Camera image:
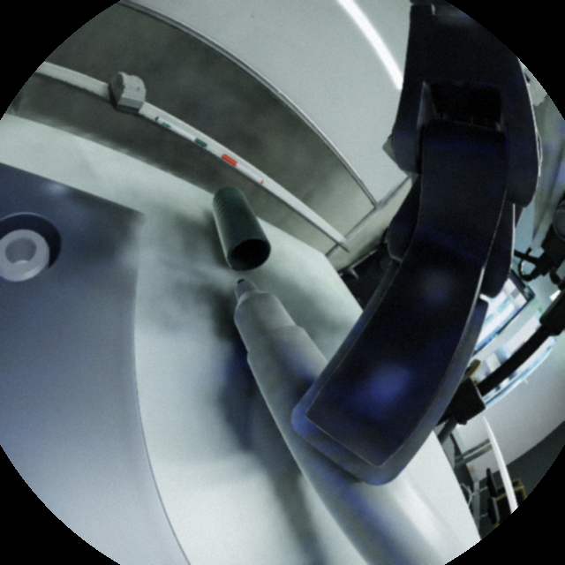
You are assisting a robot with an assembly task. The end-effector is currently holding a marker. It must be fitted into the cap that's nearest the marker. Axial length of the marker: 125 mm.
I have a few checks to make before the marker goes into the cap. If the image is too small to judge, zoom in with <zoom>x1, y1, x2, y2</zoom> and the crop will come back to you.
<zoom>150, 200, 320, 370</zoom>
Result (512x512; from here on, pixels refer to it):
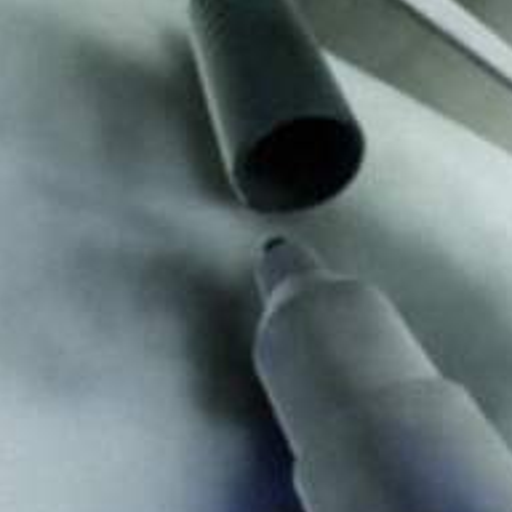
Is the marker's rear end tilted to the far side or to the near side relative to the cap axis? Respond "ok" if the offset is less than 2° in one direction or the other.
near side
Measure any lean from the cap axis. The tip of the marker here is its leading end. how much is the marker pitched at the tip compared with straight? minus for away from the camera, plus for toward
-10°
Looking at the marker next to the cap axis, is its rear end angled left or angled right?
right
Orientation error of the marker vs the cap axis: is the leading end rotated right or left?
left
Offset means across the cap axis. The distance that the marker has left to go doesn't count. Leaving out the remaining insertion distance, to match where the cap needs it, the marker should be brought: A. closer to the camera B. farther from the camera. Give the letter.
A
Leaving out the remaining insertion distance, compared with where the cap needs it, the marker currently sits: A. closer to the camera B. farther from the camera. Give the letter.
B
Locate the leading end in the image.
(274, 244)
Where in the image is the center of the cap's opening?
(302, 165)
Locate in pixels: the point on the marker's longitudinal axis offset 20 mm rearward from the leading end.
(339, 365)
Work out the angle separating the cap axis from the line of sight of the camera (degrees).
46
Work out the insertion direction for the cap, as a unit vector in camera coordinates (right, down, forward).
[-0.36, -0.74, 0.57]
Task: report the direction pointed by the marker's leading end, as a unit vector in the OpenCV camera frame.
[-0.44, -0.59, 0.68]
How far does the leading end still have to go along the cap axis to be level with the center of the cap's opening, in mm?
8.2 mm
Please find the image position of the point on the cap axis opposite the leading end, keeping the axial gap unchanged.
(321, 213)
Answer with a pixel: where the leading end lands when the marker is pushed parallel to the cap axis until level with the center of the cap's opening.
(258, 195)
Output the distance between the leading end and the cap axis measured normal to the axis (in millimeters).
6.8
